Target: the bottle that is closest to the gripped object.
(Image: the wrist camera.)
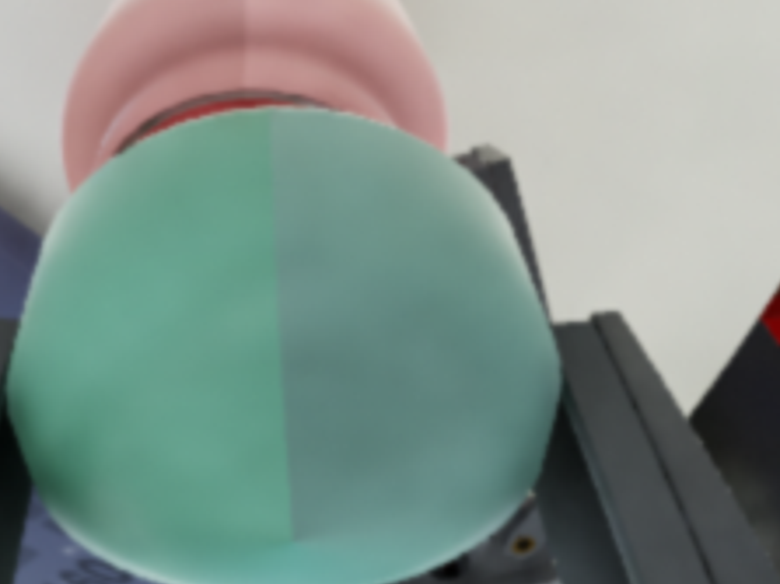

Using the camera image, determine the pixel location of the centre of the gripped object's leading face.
(279,307)
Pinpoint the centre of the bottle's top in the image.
(252,229)
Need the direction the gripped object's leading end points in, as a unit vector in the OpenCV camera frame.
[-0.10, -0.49, 0.87]
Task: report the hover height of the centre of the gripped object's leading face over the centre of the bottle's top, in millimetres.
15
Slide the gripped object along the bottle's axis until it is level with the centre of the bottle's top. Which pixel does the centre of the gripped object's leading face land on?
(277,247)
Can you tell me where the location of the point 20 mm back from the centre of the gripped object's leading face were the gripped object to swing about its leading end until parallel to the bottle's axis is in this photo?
(284,406)
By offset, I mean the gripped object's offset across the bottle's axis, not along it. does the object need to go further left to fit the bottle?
yes
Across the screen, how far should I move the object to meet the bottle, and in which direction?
4 mm to the left
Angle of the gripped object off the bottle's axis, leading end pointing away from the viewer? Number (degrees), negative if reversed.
0
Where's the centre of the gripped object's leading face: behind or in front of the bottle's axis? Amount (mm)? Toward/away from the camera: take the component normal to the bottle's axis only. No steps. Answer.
4 mm behind
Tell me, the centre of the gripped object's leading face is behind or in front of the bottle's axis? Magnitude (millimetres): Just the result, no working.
4 mm behind
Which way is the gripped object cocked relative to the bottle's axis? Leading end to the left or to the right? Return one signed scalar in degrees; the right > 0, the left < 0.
0
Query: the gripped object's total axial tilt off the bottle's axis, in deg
0
